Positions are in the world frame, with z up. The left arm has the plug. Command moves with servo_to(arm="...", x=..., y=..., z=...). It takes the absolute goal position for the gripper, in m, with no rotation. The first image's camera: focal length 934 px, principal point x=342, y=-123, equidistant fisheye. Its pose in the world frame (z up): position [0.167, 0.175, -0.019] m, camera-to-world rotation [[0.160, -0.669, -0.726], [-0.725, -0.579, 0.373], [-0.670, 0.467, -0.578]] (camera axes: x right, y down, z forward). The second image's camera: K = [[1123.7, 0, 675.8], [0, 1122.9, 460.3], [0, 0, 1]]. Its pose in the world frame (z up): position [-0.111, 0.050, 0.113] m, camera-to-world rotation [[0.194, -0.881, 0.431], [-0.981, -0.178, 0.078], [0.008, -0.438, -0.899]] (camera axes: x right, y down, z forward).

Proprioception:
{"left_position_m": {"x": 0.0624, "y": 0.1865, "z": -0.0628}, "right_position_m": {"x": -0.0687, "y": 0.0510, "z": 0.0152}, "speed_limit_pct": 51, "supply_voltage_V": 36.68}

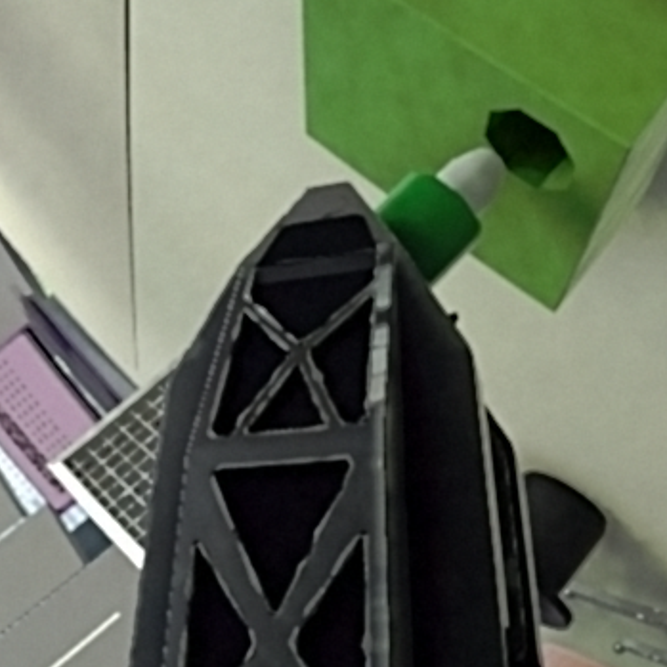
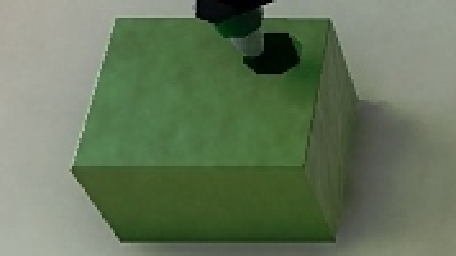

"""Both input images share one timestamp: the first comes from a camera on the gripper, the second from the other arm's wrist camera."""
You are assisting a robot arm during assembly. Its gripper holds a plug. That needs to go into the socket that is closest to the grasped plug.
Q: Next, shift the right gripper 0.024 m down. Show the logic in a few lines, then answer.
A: Now at {"x": -0.0687, "y": 0.0510, "z": 0.0152}
Move by {"x": 0.0000, "y": 0.0000, "z": -0.0240}
x: -0.0687 + 0.0000 = -0.0687
y: 0.0510 + 0.0000 = 0.0510
z: 0.0152 - 0.0240 = -0.0088
Answer: servo_to(arm="right", x=-0.0687, y=0.0510, z=-0.0088)
